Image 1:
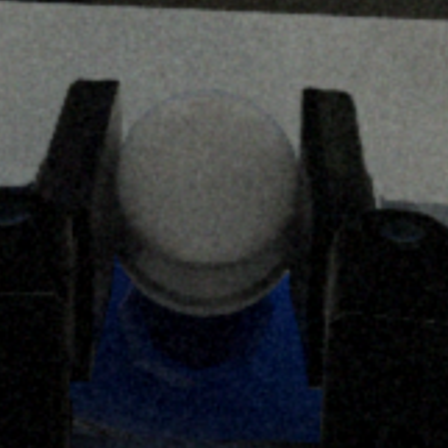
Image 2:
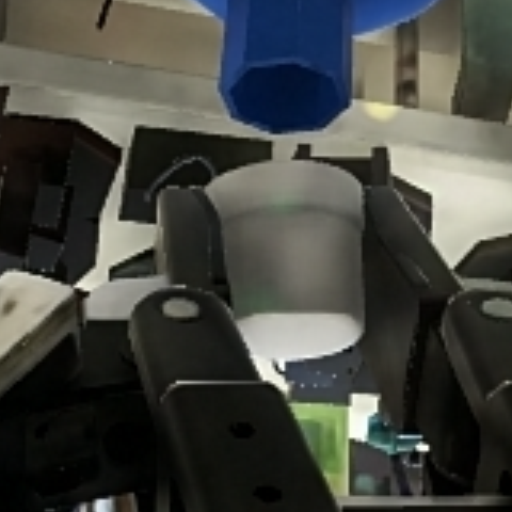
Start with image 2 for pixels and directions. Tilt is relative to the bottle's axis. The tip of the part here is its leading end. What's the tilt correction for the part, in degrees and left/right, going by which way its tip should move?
7° right
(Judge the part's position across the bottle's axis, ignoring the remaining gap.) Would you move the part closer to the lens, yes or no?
Yes
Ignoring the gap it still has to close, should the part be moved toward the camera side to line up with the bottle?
Yes
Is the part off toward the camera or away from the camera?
away from the camera
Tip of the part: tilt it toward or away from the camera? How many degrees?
Away, 4°
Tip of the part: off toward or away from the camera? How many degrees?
Toward, 4°
